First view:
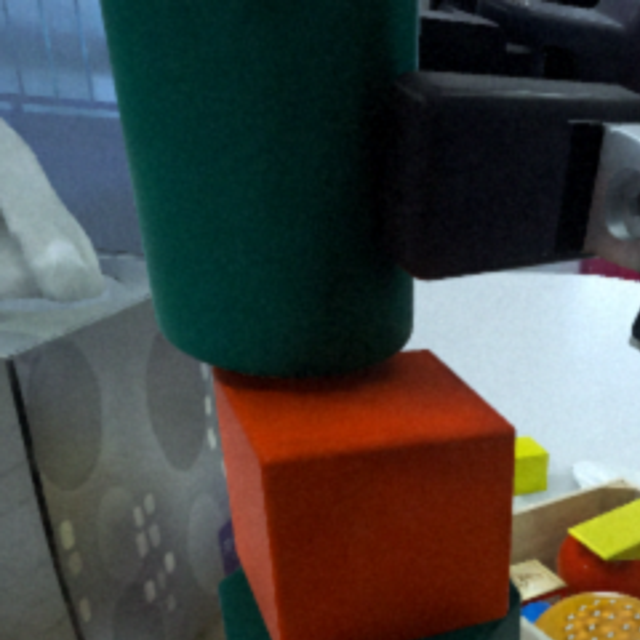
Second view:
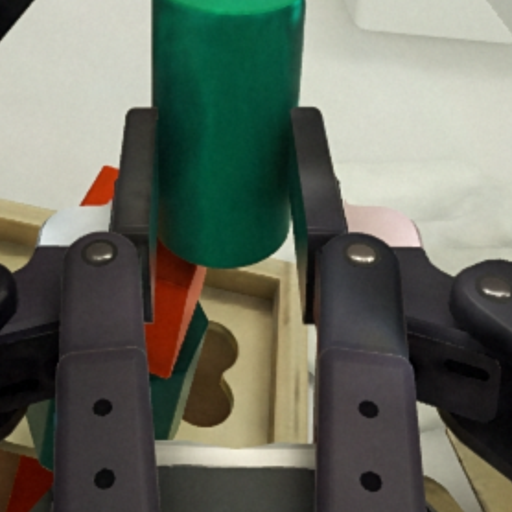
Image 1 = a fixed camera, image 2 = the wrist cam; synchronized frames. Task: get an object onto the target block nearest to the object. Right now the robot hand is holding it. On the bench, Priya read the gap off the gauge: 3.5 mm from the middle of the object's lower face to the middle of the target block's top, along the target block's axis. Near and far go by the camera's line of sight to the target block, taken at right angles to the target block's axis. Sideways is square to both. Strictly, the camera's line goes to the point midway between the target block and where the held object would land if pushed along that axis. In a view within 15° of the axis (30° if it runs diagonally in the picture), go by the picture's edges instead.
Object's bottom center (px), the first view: (292, 324)
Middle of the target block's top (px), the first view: (360, 391)
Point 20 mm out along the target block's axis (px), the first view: (353, 224)
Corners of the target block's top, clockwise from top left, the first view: (207, 359), (430, 346), (520, 425), (260, 457)
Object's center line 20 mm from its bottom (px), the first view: (280, 170)
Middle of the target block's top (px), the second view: (143, 220)
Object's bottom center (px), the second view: (220, 221)
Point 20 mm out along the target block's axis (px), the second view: (155, 152)
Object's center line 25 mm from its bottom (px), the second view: (223, 127)
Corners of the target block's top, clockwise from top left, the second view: (103, 161), (222, 200), (189, 290), (56, 243)
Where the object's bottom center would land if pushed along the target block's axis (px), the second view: (218, 233)
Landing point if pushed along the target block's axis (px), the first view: (294, 350)
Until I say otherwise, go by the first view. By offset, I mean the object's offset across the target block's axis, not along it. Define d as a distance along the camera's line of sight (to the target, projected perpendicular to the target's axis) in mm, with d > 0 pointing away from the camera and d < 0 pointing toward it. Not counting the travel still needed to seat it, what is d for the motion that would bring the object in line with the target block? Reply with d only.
-15
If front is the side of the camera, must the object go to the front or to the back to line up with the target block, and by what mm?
To the front, 15 mm.
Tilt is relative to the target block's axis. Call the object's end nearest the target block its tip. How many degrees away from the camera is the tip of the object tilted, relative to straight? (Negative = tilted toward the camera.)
9°
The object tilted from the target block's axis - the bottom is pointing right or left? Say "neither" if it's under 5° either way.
neither
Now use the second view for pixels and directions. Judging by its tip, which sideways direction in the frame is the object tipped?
Right
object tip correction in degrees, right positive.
-9
